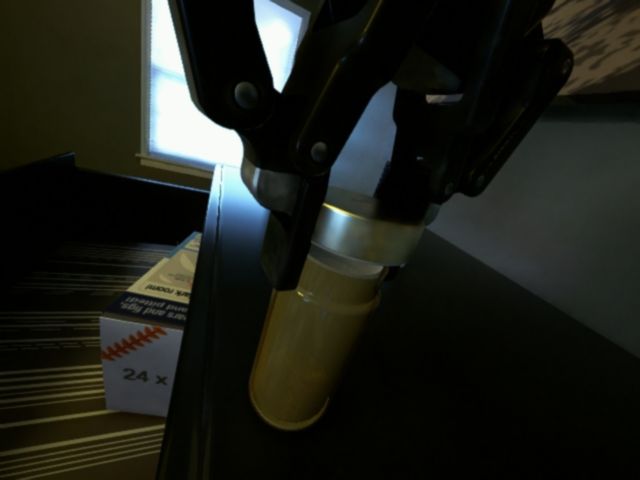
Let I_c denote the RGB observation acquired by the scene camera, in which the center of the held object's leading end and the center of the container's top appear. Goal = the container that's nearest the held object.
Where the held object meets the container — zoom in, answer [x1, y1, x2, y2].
[260, 150, 480, 370]
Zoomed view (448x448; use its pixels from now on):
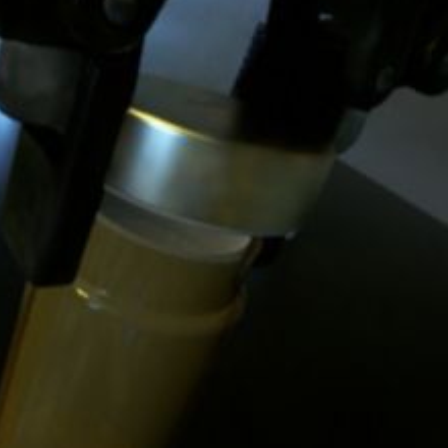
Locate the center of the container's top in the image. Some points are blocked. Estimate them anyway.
[147, 250]
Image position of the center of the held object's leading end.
[184, 174]
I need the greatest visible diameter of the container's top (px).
211 px
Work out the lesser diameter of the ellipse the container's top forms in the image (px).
103 px
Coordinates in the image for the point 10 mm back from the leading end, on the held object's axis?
[201, 122]
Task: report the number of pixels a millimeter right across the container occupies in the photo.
5.0
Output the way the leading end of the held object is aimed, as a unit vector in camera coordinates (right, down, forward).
[-0.26, 0.90, 0.35]
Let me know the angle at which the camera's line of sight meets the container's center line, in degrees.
61.3°
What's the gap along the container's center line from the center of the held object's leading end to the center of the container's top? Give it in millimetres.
19.2 mm
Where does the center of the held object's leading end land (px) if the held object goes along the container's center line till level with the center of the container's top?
[151, 261]
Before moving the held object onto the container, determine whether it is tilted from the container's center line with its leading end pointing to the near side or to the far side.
Near side
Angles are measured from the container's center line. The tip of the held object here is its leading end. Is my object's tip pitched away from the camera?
No.
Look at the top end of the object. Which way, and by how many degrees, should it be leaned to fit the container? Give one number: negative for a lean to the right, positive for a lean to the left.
-2.1°
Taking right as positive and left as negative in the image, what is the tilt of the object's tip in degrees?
2.1°
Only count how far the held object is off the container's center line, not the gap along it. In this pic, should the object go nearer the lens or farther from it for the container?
Farther
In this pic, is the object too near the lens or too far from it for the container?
Too near
